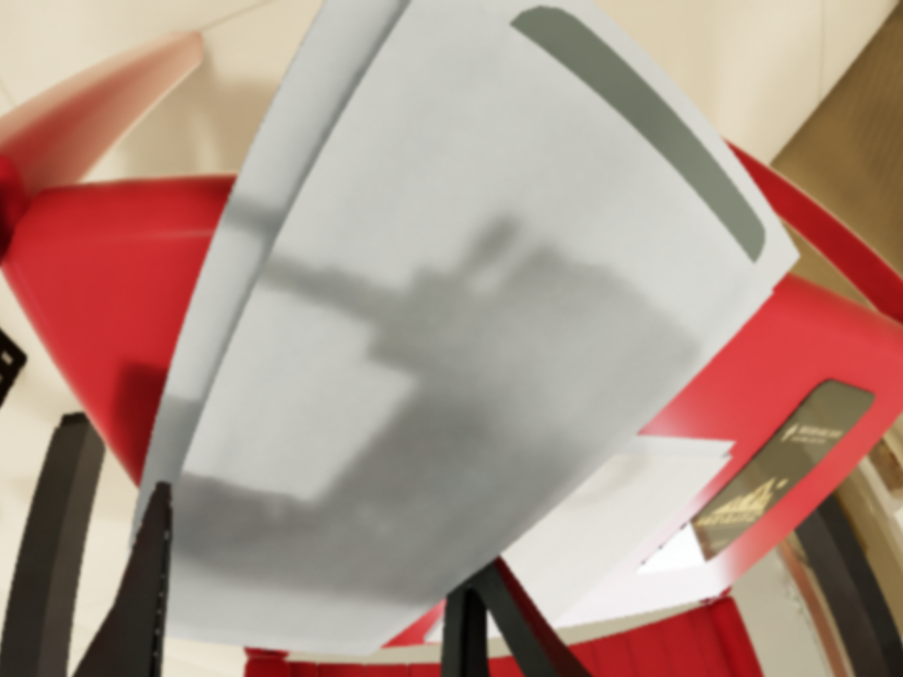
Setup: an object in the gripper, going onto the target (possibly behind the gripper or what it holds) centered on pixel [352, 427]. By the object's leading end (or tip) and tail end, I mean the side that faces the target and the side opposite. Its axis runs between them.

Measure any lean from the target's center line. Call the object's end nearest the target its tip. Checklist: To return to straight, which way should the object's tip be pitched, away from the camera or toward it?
The tip should be pitched 3° toward the camera.

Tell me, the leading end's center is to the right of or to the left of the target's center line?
Right

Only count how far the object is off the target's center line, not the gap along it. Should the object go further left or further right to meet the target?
left

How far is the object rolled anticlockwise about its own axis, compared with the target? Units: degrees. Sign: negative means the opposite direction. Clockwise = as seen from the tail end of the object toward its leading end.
-1

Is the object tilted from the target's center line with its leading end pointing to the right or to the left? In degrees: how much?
Left, 2°

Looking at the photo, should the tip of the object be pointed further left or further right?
It should be pointed further right.

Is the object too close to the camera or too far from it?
Too far

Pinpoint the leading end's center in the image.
[393, 490]

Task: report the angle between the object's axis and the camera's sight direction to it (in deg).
53°

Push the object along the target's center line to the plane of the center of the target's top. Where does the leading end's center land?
[382, 426]

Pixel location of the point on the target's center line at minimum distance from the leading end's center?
[361, 491]
